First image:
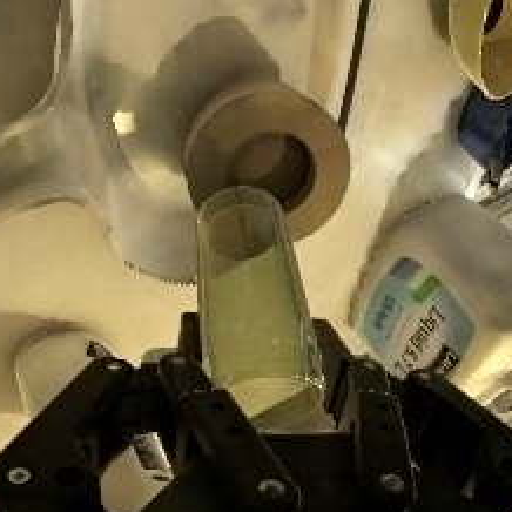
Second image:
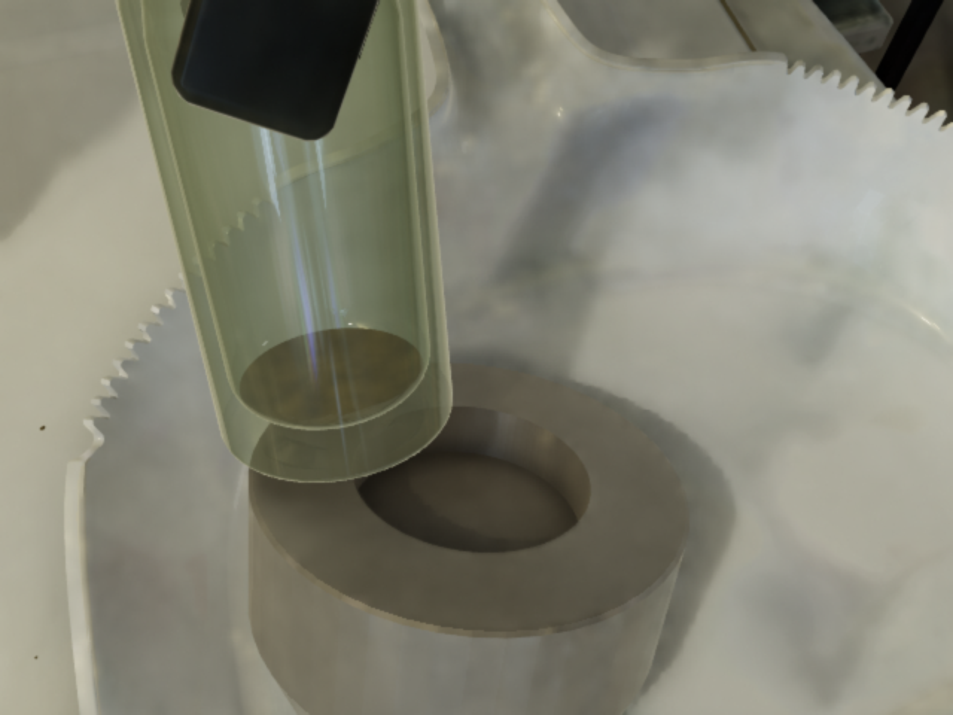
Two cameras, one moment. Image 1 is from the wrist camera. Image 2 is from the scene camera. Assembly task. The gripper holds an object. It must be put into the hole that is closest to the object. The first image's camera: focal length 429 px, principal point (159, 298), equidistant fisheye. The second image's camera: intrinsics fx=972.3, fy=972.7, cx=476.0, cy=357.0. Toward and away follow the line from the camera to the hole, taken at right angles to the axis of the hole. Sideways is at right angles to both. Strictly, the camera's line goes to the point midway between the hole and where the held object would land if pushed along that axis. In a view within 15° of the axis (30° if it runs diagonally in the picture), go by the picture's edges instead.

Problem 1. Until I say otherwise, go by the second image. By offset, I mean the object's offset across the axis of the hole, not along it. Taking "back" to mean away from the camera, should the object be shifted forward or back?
forward
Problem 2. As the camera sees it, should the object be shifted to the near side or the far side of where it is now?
the near side
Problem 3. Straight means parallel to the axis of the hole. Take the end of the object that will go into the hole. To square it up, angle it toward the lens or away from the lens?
Toward the lens
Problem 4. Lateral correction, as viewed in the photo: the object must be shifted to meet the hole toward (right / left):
Right
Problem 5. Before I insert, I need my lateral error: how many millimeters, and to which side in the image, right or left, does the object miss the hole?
26.5 mm, left
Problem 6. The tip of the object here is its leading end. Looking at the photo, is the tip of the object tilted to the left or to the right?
To the right.
